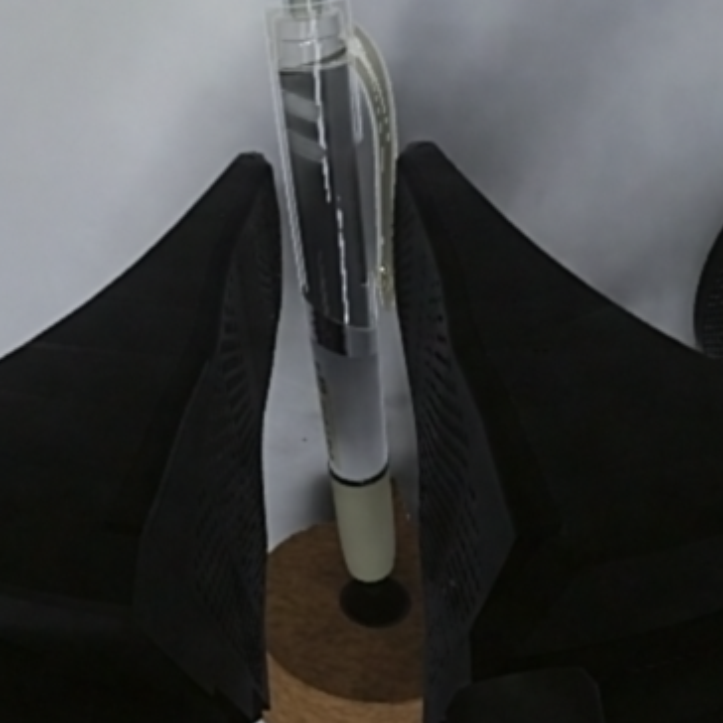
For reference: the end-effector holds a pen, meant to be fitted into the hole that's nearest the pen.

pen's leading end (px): (373, 590)
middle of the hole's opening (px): (375, 600)
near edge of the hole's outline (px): (370, 623)
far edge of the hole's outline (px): (380, 578)
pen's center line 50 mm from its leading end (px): (360, 476)
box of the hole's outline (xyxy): [344, 578, 406, 624]
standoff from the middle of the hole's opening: 1 mm
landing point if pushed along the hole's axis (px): (373, 592)
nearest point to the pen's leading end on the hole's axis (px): (376, 598)

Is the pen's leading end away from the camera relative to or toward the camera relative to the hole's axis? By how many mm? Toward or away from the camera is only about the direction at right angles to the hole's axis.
away, 3 mm

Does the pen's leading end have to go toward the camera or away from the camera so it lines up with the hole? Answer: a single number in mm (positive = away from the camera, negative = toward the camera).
-3

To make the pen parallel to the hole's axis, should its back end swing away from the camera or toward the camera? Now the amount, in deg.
away, 11°

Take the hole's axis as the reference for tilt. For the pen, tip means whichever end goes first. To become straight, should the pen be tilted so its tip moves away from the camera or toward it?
It should be tilted so its tip moves toward the camera.

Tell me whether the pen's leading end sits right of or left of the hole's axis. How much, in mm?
left, 1 mm

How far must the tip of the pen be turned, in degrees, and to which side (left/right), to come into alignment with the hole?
8 degrees, left

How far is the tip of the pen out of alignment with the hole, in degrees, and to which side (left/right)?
8 degrees, right
